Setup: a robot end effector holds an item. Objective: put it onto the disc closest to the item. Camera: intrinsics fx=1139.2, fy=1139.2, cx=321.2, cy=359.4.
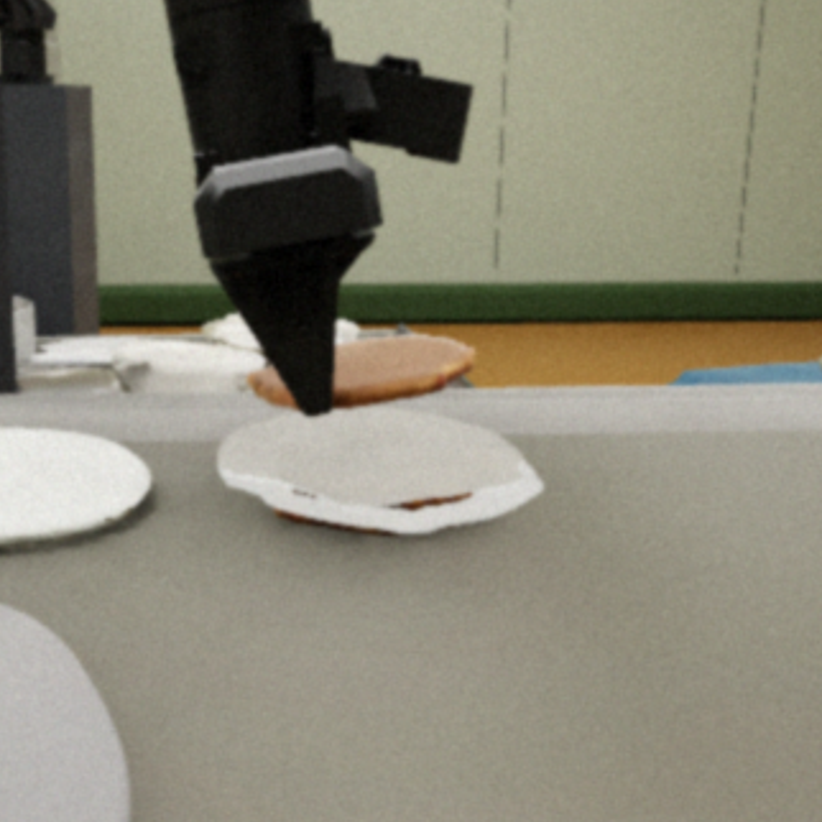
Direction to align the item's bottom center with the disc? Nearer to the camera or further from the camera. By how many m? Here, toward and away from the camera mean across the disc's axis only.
Hard to tell from this view: somewhere between 0.0150 m nearer and 0.0000 m. A closer look or another angle would help.
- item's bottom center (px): [360, 378]
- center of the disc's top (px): [370, 448]
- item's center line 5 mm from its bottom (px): [358, 367]
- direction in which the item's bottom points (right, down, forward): [0.16, 0.96, 0.23]
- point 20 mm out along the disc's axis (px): [371, 402]
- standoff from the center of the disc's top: 0.0288 m
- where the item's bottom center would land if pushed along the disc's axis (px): [358, 443]
